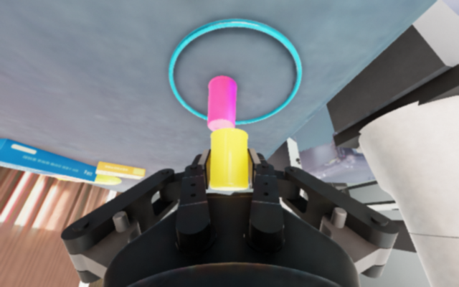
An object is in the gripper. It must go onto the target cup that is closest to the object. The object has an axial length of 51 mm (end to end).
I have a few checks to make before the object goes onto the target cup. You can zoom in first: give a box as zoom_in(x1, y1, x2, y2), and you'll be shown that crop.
zoom_in(180, 70, 300, 190)
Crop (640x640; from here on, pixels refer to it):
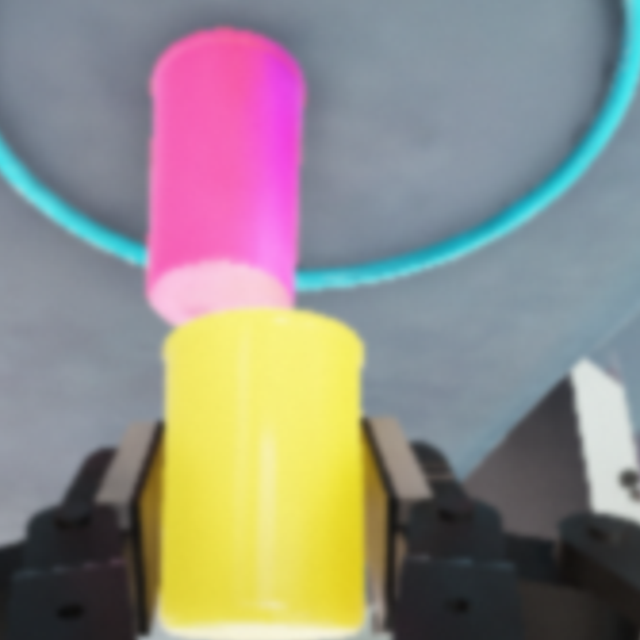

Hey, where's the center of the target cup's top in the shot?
(220, 304)

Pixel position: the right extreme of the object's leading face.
(361, 354)

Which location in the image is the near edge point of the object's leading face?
(267, 307)

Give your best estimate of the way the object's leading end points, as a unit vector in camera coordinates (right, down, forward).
[0.00, -0.93, 0.36]

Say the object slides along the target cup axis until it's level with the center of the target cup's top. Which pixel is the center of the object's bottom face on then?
(263, 308)

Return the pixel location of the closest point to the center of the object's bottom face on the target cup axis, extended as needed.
(219, 347)

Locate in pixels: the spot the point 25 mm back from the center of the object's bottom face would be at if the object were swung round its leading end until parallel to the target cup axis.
(261, 477)

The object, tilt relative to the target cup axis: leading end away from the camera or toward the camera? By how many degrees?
4° toward

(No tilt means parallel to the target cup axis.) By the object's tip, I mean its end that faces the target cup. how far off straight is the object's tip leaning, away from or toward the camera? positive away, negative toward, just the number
-4°

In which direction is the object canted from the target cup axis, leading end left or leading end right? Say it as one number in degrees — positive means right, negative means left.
-1
